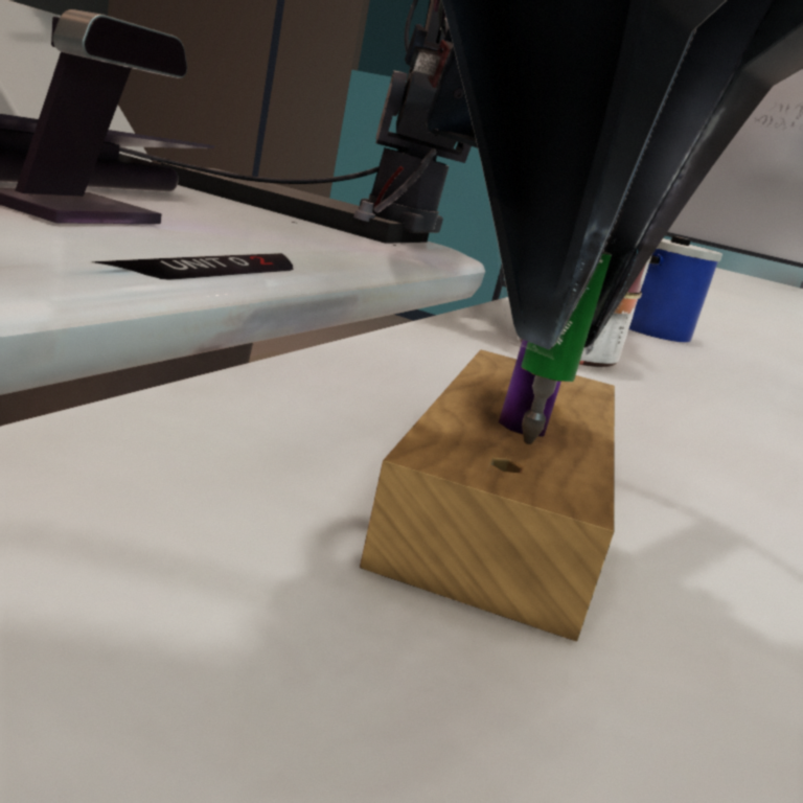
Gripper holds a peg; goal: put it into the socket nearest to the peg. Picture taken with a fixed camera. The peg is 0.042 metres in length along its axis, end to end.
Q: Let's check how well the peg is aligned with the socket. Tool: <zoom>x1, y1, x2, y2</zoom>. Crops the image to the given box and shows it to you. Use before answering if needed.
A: <zoom>440, 340, 590, 490</zoom>
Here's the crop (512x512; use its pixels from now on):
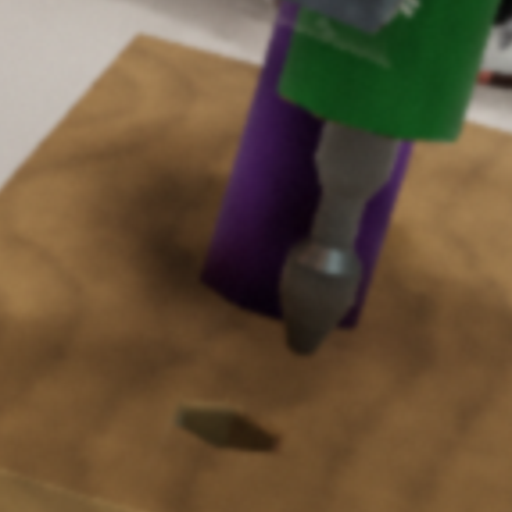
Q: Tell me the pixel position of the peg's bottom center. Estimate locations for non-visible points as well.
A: (299, 352)
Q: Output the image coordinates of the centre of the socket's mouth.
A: (228, 426)
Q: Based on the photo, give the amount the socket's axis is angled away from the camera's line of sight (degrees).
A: 69.0
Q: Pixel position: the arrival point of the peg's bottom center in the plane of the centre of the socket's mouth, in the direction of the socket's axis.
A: (289, 389)
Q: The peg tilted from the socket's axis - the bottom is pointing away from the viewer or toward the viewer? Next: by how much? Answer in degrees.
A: 0.6° toward
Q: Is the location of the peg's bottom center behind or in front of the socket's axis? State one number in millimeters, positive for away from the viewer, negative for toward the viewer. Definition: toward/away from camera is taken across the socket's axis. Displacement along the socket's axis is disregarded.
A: +9
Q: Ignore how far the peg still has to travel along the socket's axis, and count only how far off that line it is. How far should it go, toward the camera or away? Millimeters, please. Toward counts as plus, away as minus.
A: +9 mm
